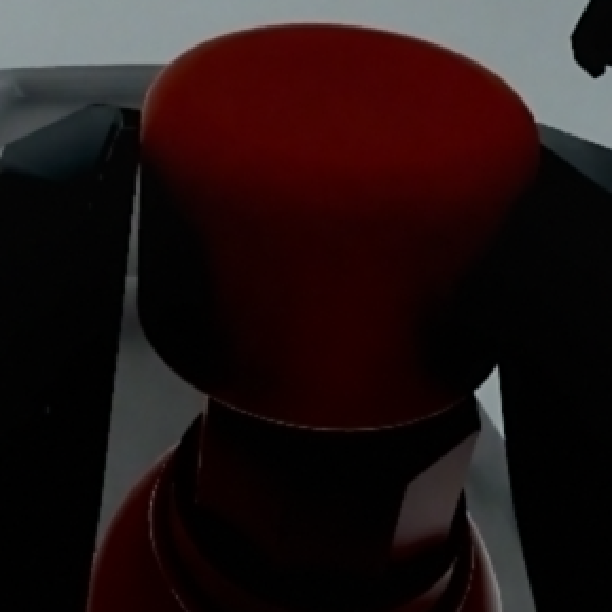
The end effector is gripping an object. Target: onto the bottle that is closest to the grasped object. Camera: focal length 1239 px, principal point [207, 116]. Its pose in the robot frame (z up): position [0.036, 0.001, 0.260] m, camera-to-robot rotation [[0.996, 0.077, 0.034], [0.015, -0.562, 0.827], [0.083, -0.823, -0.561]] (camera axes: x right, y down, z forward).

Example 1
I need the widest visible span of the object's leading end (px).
370 px
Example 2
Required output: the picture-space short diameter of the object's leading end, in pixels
217 px
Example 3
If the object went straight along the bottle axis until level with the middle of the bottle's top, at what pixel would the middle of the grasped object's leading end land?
[305, 379]
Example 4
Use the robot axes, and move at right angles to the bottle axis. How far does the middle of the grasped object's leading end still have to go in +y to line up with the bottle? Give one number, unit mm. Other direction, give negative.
1.5
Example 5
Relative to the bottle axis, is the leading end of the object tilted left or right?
Right
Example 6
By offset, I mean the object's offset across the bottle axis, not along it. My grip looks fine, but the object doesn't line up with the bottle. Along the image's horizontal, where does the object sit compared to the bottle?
To the left of it.
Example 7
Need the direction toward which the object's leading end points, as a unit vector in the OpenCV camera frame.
[-0.05, 0.89, 0.46]
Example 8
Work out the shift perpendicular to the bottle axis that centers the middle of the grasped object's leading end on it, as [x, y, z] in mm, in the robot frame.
[3.4, 1.5, 0.0]
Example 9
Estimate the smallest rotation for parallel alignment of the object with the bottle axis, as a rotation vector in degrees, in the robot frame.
[7, 2, 0]
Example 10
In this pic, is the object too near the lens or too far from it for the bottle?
Too near
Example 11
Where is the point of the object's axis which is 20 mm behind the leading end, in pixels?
[342, 93]
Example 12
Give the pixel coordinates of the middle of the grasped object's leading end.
[318, 308]
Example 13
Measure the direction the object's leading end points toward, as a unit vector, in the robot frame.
[0.04, -0.12, -0.99]
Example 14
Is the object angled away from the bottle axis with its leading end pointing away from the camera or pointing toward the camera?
Toward
